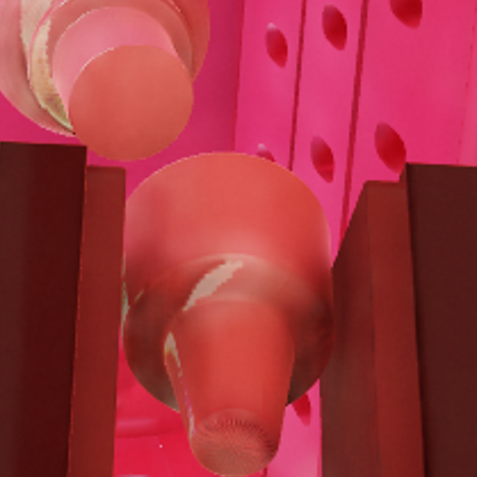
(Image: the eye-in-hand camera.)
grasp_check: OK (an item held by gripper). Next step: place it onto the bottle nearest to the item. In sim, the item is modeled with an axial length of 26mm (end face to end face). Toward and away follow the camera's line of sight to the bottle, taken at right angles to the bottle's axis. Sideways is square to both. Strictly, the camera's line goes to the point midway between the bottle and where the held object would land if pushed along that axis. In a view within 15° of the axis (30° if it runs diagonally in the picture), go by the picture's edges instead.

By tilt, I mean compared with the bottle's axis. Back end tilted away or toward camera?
away
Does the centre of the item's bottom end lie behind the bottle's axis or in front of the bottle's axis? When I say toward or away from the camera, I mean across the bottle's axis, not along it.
behind
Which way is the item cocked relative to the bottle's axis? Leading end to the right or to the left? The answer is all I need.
right
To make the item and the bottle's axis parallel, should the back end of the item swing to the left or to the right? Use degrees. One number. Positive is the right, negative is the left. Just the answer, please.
13
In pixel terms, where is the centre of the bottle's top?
[131, 103]
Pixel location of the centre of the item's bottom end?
[221, 238]
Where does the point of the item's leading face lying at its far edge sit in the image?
[259, 316]
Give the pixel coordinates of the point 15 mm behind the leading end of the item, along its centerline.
[228, 352]
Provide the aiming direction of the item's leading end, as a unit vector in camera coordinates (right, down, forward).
[0.01, -0.45, 0.89]
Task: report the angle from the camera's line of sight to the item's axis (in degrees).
37°
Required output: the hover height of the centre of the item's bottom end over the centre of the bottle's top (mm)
23 mm
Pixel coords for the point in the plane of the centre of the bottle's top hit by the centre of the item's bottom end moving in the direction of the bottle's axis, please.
[169, 131]
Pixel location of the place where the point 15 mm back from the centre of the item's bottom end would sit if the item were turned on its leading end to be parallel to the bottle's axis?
[266, 328]
